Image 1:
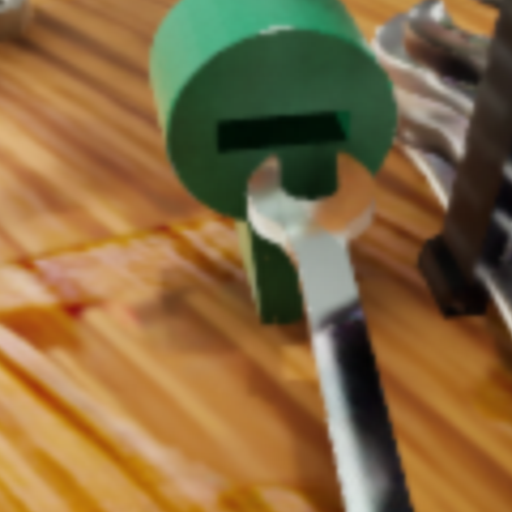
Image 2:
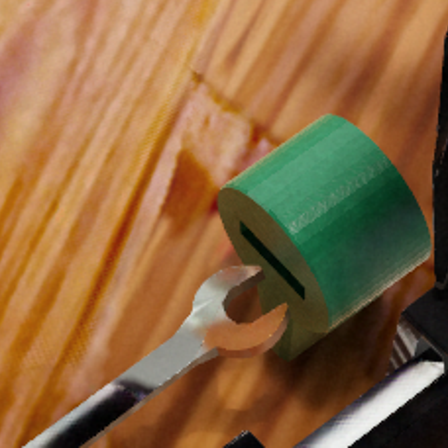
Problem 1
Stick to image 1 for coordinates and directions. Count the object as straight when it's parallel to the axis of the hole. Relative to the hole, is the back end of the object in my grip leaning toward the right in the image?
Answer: No
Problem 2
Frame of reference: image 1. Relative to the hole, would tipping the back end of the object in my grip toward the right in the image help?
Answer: Yes
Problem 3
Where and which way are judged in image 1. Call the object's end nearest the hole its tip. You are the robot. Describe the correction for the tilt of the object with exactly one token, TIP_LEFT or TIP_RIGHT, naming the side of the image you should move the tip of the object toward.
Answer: TIP_LEFT
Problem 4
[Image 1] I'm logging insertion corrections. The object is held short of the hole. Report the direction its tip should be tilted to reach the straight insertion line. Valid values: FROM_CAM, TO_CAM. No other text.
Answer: FROM_CAM
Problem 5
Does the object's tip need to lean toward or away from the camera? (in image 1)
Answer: It needs to lean away from the camera.
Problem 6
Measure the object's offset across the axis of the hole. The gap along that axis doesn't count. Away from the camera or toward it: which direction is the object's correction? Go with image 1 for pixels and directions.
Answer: Toward the camera.
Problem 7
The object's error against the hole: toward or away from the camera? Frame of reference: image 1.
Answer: Away
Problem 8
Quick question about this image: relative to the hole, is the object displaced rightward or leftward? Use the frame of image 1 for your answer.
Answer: It's displaced rightward.
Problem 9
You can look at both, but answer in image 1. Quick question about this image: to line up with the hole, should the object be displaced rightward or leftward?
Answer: It should be displaced leftward.
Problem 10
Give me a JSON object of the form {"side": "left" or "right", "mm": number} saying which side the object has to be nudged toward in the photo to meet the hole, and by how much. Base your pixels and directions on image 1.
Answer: {"side": "left", "mm": 1.0}
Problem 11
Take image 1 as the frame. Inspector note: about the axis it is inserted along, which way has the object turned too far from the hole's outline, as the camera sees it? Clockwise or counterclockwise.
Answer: counterclockwise
